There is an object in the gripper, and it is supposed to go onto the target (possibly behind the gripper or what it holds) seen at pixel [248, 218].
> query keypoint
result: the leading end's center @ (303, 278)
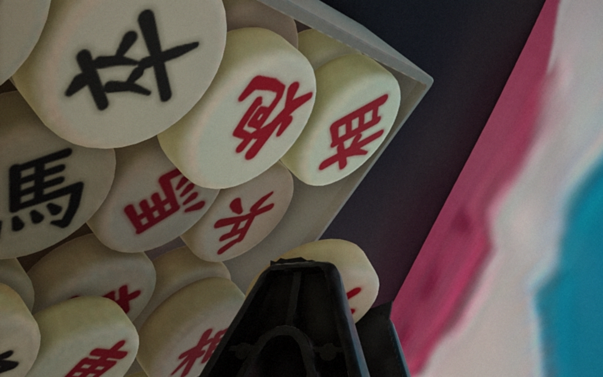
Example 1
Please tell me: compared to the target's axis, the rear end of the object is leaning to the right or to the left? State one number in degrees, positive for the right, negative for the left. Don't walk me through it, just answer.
-14
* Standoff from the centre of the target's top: 17 mm
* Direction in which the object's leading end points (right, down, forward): [-0.39, -0.70, 0.60]

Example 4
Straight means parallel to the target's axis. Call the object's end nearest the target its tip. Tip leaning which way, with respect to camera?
Away from the camera.

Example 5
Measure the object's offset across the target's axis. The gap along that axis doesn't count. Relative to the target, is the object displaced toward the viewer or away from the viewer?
Away from the viewer

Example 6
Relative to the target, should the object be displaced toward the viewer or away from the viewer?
Toward the viewer
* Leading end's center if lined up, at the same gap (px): (300, 274)
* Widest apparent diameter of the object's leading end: 131 px
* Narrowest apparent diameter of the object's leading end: 65 px
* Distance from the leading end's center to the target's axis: 3 mm
